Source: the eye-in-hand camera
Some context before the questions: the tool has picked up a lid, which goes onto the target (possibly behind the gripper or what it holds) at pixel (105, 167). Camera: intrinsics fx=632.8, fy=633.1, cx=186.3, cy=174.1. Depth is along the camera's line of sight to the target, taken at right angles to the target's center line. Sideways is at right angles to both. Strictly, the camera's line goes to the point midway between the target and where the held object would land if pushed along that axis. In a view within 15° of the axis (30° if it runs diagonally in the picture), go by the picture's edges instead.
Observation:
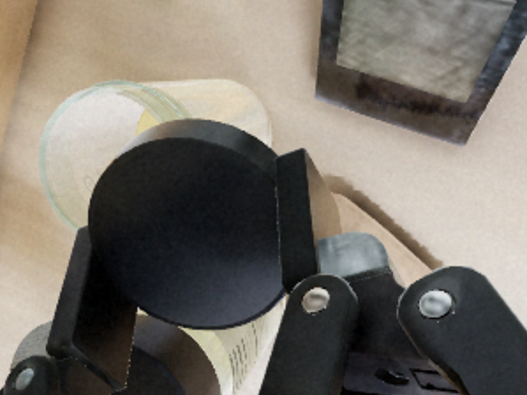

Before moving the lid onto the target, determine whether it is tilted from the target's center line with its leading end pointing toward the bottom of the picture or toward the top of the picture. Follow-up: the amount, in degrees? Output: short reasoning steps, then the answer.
Leading end at (201, 216)
10 mm back along its center line: (191, 236)
If it were straight, that would be at (186, 226)
The difference has a component of 12.0 px toward the bottom of the picture
At about 4.34 px/mm, that's 12.0 / 4.34 = 2.8 mm
Its rear end leans asin(2.8 / 10) = 16° that way, so its leading end points toward the top of the picture
So: up, 16°
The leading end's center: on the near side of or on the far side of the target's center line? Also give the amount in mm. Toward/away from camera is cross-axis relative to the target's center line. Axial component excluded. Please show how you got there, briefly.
Leading end at (201, 216), target at (105, 167)
Gap along the axis ≈ 13.9 mm
Pushed straight on, it lands at (220, 205)
Its miss has a component of 91.0 px to the near side
Scale that way ≈ 3.28 px/mm
Offset = 91.0 / 3.28 = 27.7 mm
So: near side, 27.7 mm
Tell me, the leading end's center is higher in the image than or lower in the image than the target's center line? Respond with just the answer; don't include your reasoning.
lower
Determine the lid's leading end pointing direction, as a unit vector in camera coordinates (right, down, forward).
[0.25, -0.41, 0.88]
